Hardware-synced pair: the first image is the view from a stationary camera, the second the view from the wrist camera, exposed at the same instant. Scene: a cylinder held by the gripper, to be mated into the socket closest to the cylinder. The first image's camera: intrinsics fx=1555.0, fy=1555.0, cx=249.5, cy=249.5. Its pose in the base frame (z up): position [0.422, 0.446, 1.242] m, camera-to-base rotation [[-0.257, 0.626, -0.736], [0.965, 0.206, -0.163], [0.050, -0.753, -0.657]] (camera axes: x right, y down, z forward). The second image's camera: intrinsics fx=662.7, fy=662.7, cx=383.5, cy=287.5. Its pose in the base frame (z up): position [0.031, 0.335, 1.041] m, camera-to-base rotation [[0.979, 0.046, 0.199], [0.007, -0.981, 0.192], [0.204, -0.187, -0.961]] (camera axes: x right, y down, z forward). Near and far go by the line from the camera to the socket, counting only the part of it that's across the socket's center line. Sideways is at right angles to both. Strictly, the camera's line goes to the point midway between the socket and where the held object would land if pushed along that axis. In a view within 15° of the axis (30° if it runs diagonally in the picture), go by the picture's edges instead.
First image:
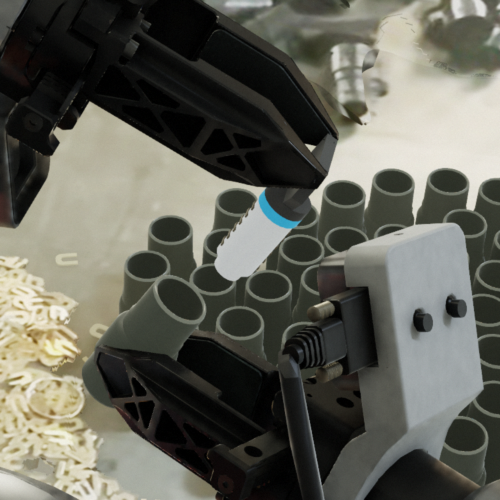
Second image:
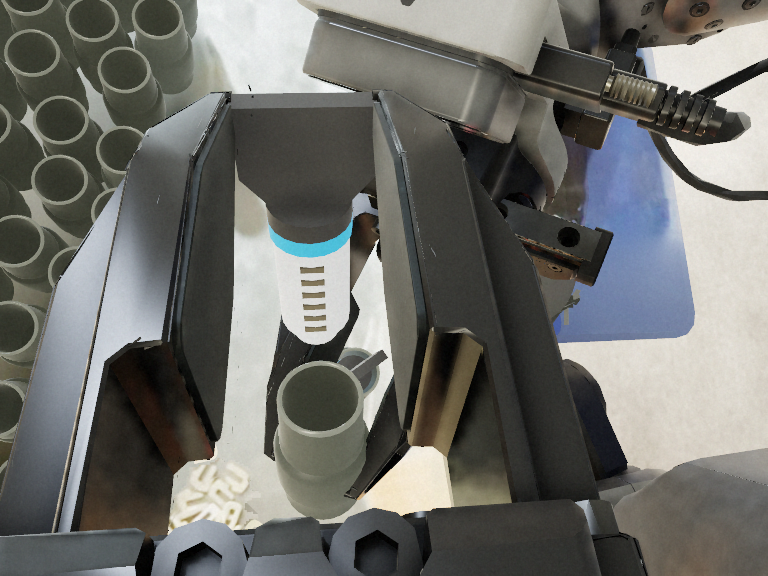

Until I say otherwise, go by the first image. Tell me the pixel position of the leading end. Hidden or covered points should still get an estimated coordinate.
[226, 269]
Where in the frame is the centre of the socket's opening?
[181, 298]
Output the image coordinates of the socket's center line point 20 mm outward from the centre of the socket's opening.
[212, 260]
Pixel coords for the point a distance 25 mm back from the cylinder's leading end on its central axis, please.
[268, 221]
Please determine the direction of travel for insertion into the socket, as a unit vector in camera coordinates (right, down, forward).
[-0.54, 0.64, 0.55]
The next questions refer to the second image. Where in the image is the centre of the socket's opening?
[320, 395]
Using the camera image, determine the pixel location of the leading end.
[316, 326]
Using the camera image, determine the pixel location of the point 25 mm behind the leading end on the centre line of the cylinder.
[311, 247]
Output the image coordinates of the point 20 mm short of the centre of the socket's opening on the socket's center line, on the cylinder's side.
[317, 348]
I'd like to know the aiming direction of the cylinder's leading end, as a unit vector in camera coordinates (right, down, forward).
[-0.04, 0.65, 0.76]
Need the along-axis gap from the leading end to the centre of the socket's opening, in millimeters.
20.4
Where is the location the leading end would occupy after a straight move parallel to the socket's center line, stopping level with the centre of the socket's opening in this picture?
[319, 375]
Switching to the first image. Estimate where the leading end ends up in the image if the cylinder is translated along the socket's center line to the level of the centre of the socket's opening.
[194, 306]
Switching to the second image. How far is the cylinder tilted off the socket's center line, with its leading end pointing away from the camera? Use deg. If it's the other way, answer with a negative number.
-1
